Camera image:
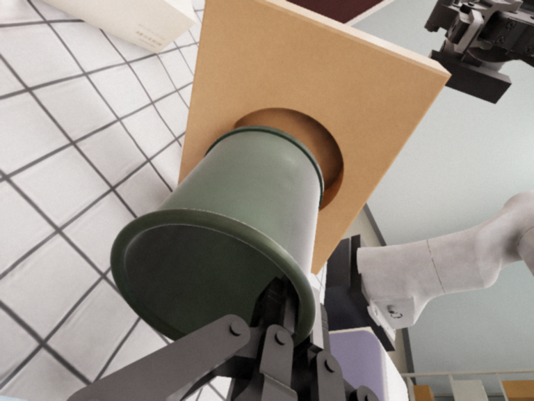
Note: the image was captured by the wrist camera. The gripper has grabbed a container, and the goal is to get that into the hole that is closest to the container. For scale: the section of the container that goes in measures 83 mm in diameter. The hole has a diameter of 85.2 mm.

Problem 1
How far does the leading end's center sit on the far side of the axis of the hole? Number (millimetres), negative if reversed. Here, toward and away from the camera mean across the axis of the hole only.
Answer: 10.1

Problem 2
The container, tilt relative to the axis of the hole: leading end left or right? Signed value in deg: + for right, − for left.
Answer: 0

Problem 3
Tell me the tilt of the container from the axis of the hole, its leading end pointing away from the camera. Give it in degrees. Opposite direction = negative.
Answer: 1

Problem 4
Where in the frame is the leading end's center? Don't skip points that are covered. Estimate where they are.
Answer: (261, 184)

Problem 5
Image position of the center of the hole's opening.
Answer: (279, 169)

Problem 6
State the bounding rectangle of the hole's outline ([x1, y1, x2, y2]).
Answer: [220, 107, 343, 219]

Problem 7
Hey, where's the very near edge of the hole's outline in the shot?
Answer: (304, 113)

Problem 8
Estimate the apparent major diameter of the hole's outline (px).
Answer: 126 px

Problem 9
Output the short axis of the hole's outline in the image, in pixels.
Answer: 109 px

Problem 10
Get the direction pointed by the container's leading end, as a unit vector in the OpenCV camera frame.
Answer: [0.22, -0.55, 0.81]

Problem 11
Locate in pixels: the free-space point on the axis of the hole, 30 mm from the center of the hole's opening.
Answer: (269, 194)

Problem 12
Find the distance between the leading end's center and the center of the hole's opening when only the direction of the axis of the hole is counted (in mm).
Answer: 9.9 mm

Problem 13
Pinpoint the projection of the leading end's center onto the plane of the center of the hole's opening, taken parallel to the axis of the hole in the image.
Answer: (264, 177)

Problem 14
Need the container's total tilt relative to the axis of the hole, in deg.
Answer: 1°
